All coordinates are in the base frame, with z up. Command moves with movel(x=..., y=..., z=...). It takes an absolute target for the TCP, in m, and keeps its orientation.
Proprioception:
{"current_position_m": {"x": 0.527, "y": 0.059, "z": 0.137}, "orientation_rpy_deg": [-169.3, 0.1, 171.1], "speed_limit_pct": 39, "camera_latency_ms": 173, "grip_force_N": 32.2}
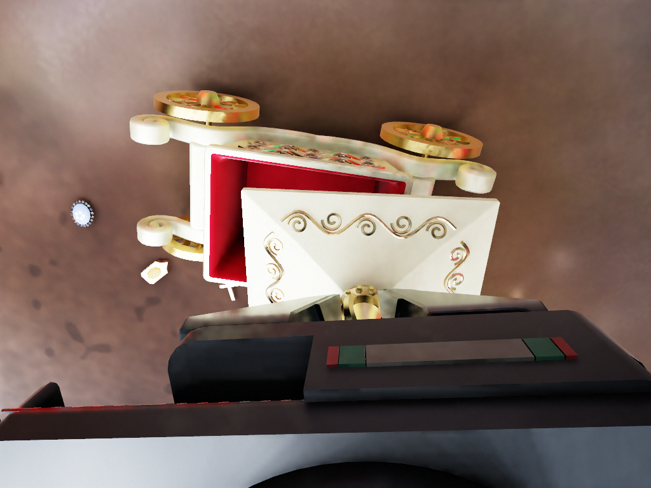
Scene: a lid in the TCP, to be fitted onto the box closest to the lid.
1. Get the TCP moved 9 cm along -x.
movel(x=0.437, y=0.059, z=0.137)

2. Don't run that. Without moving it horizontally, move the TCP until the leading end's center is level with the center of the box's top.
movel(x=0.527, y=0.059, z=0.117)

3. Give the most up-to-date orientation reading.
[-169.3, 0.1, 171.1]
